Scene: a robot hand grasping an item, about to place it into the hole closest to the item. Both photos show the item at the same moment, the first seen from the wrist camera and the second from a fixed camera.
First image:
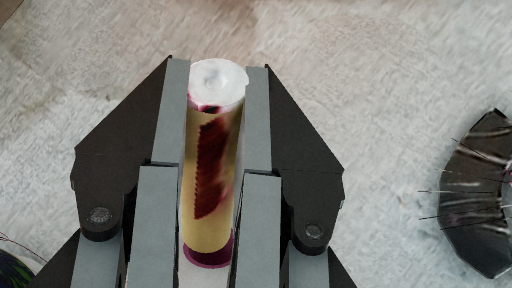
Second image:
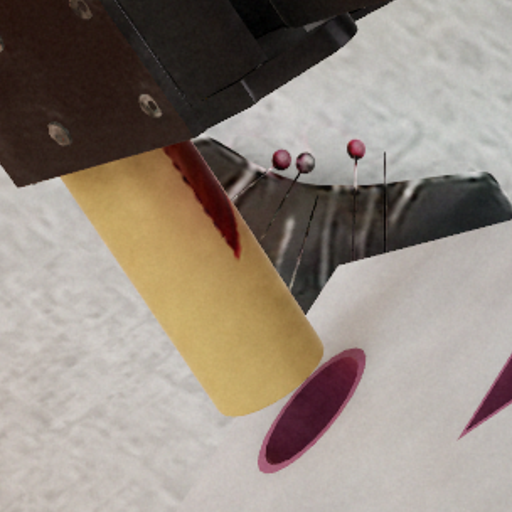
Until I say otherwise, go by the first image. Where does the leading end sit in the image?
[205, 231]
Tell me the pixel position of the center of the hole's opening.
[214, 246]
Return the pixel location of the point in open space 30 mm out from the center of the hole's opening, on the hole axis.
[210, 178]
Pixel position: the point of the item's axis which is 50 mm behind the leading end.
[211, 135]
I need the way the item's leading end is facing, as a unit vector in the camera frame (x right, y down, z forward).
[-0.10, 0.66, 0.75]
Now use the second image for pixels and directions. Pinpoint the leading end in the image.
[271, 378]
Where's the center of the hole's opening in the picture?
[311, 410]
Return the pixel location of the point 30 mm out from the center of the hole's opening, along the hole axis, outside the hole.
[149, 277]
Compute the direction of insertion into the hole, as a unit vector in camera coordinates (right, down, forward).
[0.73, 0.61, 0.30]
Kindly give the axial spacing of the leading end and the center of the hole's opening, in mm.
8 mm
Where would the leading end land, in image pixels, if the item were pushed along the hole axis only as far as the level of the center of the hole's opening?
[316, 414]
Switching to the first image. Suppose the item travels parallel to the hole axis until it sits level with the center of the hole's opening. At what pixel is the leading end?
[206, 249]
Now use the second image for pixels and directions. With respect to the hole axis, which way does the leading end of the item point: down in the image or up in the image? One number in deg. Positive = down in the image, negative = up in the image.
16
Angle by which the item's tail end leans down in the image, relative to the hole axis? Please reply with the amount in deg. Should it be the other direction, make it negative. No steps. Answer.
-16
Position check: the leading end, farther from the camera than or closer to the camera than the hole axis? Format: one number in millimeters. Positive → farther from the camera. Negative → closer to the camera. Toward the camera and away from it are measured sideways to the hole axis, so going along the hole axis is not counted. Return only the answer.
-3
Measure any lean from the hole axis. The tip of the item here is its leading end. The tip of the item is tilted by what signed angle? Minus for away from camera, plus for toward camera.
-5°
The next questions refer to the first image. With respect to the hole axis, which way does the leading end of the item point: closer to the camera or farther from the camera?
Farther
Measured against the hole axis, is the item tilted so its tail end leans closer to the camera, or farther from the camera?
Closer
